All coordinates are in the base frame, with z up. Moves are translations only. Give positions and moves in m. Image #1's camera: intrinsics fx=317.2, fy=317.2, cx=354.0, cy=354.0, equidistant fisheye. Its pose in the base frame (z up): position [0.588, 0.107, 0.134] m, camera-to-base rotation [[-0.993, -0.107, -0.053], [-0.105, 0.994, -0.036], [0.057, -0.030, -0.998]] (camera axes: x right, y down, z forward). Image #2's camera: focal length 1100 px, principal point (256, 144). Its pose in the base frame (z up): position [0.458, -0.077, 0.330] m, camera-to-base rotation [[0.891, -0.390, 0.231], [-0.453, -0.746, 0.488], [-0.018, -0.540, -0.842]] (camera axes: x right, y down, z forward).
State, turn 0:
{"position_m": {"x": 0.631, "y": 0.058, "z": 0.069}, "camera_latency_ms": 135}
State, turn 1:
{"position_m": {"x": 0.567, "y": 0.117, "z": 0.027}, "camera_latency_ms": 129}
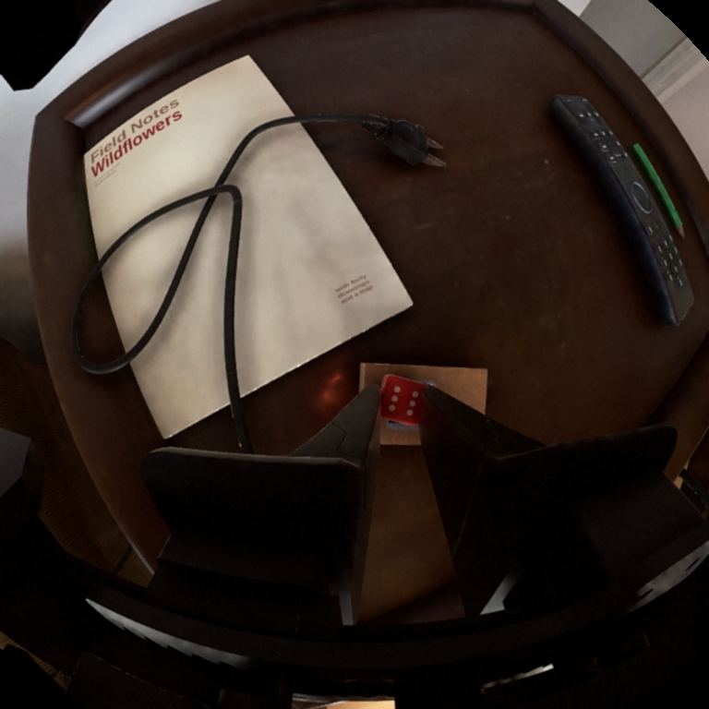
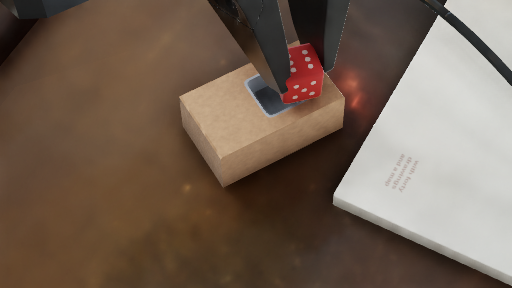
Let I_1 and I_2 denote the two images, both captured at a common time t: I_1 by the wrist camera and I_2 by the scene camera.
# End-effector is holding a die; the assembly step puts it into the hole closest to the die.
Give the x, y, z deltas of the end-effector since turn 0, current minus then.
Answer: {"x": -0.064, "y": 0.059, "z": -0.042}
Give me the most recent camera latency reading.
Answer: 129 ms
